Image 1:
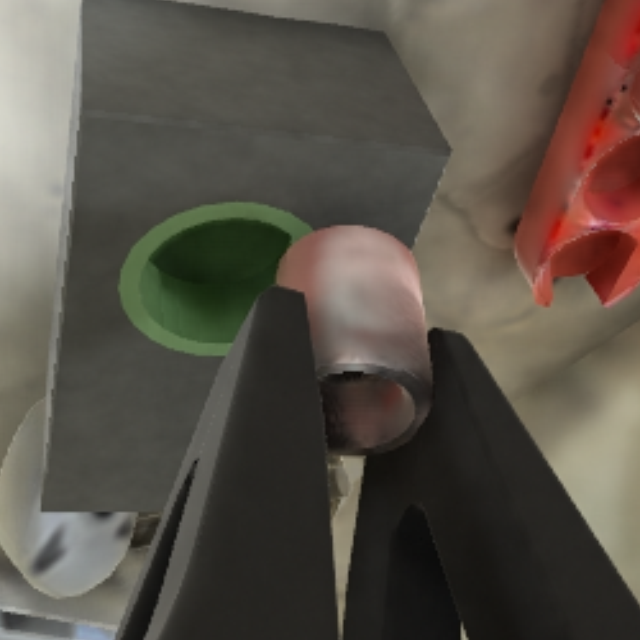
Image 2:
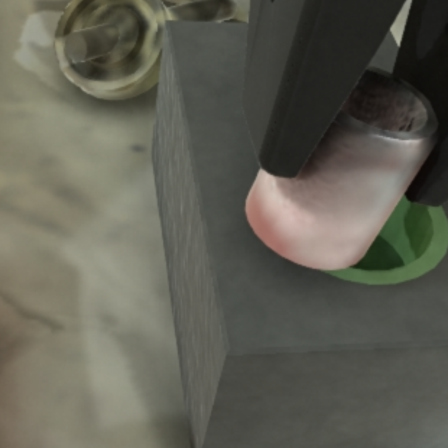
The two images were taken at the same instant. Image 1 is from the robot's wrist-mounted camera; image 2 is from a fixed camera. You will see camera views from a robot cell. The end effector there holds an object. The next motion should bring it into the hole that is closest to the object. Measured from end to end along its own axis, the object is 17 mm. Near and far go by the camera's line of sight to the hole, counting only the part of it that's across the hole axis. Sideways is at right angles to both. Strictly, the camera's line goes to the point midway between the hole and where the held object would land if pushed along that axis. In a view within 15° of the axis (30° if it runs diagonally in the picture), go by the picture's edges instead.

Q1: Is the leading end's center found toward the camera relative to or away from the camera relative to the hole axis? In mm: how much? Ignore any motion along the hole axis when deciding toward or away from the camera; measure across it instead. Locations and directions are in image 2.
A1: Toward, 11.2 mm
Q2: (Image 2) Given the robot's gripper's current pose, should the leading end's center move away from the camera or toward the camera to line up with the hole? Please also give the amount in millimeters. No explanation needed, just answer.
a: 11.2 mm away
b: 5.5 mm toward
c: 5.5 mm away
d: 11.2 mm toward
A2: a
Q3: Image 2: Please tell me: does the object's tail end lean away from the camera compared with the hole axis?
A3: Yes
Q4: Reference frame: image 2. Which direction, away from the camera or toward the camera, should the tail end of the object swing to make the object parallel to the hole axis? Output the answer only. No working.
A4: Toward
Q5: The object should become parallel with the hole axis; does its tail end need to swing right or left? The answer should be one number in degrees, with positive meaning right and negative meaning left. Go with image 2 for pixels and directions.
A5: -8
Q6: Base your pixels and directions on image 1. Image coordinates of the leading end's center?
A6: [346, 279]
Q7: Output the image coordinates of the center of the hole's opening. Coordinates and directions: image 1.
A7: [226, 284]
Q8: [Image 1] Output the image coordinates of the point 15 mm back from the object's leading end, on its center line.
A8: [354, 397]
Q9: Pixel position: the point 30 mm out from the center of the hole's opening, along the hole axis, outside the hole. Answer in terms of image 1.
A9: [270, 532]
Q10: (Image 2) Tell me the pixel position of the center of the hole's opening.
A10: [359, 214]
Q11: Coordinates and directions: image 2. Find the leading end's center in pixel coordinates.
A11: [307, 222]
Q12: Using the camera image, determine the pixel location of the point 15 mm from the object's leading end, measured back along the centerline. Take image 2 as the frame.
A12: [365, 112]
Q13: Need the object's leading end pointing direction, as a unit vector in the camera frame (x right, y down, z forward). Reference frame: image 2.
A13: [-0.29, 0.72, 0.63]
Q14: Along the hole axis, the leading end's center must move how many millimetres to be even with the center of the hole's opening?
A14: 6.7 mm
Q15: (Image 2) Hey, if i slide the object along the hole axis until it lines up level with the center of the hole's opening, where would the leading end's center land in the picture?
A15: [294, 262]
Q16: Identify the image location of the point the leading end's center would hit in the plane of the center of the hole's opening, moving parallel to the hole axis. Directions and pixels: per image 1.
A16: [332, 237]
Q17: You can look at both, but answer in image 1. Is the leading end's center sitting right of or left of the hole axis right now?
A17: Right
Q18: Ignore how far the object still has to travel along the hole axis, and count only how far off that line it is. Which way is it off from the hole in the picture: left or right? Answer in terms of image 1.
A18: Right
